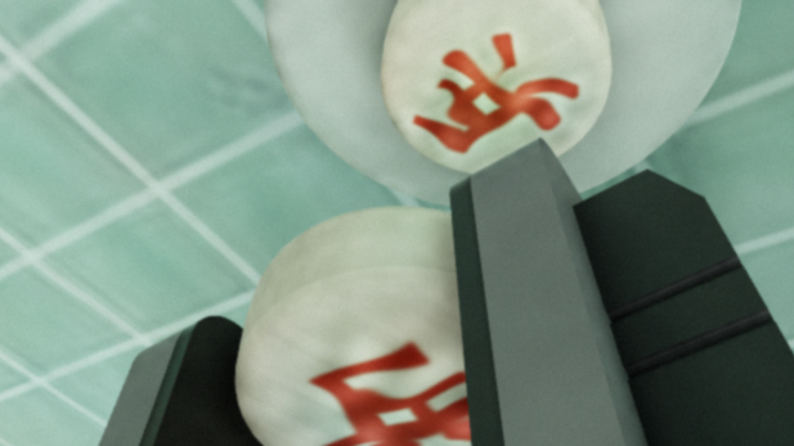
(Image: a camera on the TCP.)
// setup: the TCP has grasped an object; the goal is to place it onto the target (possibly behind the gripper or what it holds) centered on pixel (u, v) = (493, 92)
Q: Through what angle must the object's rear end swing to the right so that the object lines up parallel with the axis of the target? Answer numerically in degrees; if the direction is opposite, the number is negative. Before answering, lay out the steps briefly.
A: Leading end at (400, 321)
10 mm back along its center line: (398, 410)
If it were straight, that would be at (388, 422)
The difference has a component of 9.7 px to the right
At about 13.23 px/mm, that's 9.7 / 13.23 = 0.7 mm
Its rear end leans asin(0.7 / 10) = 4° that way, so its leading end points to the left
Answer: -4

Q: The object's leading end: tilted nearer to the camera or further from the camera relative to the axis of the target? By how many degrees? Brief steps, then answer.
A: Leading end at (400, 321)
10 mm back along its center line: (398, 410)
If it were straight, that would be at (388, 422)
The difference has a component of 10.9 px nearer to the camera
At about 7.16 px/mm, that's 10.9 / 7.16 = 1.5 mm
Its rear end leans asin(1.5 / 10) = 9° that way, so its leading end points further from the camera
Answer: 9 degrees further
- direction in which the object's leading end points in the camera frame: [0.04, -0.63, 0.78]

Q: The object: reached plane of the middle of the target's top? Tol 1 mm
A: no
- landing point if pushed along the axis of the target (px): (424, 106)
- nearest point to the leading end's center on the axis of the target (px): (491, 309)
